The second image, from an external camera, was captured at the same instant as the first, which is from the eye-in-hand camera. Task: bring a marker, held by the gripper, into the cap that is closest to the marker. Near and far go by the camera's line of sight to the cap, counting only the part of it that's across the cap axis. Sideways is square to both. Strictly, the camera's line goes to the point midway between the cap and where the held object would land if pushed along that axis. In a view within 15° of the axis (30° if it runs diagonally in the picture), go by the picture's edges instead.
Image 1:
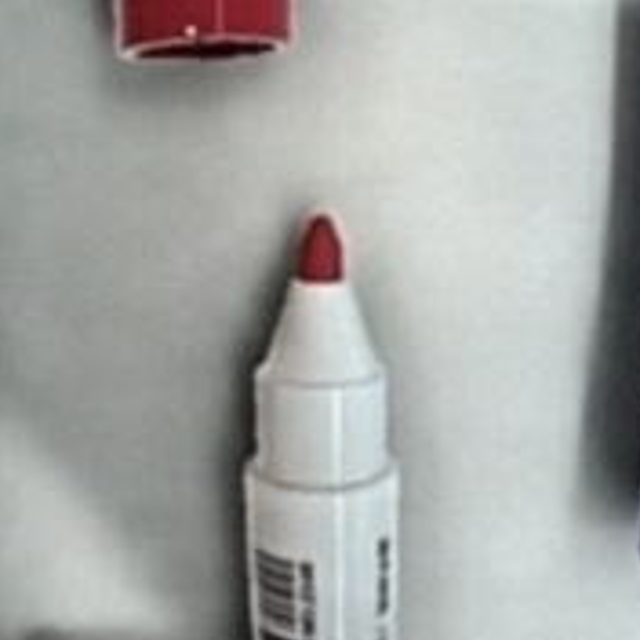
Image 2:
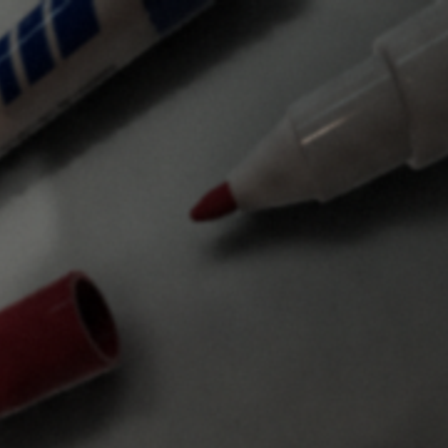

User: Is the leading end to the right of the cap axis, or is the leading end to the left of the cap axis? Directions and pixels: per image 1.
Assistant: right

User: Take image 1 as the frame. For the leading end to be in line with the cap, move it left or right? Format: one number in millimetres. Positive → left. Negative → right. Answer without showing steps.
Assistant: 9.9

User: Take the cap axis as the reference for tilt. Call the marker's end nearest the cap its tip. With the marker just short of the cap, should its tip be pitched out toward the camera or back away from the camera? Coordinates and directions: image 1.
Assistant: Out toward the camera

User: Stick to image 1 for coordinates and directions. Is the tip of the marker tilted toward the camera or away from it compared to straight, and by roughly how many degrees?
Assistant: Away from the camera, 2°

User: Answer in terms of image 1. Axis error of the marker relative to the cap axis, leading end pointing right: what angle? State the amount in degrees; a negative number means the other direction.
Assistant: 2

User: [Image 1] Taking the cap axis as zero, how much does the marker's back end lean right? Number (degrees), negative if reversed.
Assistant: -2

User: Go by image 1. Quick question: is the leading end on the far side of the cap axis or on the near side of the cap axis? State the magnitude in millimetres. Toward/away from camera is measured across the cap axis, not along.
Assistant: 1.3 mm to the far side

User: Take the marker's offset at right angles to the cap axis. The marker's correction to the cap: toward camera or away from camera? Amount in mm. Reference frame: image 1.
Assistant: Toward camera, 1.3 mm.
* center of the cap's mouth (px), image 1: (205, 50)
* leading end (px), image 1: (322, 214)
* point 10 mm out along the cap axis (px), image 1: (207, 163)
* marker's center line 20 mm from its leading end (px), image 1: (320, 428)
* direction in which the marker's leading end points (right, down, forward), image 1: [0.03, -0.93, -0.37]
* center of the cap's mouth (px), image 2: (97, 318)
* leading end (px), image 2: (190, 218)
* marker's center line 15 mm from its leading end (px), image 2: (310, 153)
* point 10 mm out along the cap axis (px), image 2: (163, 286)
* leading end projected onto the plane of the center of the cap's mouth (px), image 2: (93, 270)
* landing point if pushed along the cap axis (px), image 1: (320, 48)

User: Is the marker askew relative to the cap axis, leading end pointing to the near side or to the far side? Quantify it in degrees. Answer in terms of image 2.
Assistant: 3 degrees to the far side

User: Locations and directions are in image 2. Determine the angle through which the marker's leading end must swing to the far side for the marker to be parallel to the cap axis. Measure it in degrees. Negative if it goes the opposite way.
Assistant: -3
